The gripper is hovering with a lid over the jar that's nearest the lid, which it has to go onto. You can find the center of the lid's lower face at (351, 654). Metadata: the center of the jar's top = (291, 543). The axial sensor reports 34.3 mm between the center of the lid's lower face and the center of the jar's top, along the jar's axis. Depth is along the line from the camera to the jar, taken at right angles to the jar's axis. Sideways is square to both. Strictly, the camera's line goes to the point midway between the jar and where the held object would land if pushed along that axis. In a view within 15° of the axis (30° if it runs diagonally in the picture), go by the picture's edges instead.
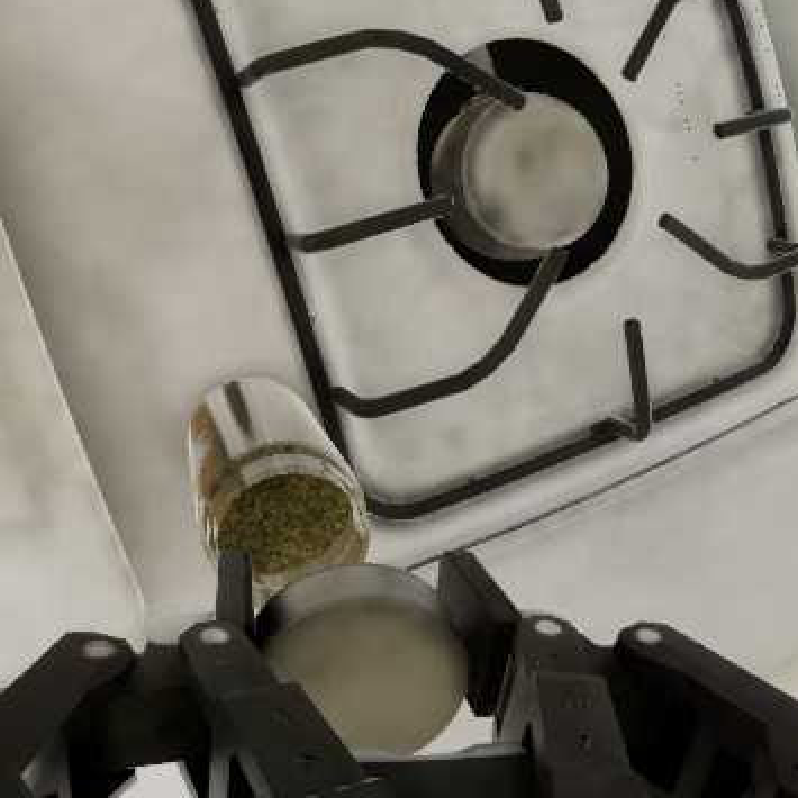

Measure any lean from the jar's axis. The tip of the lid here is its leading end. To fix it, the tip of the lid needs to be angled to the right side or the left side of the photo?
It needs to be angled to the left side.

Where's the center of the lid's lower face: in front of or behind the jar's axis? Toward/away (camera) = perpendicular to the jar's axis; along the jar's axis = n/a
Behind

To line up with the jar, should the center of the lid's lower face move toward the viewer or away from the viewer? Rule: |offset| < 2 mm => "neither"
Toward

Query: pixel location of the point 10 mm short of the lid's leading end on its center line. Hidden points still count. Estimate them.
(357, 682)

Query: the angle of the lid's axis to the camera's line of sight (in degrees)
36°

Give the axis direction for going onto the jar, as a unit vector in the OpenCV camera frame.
[-0.06, -0.23, 0.97]

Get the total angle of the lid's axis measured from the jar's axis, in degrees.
6°
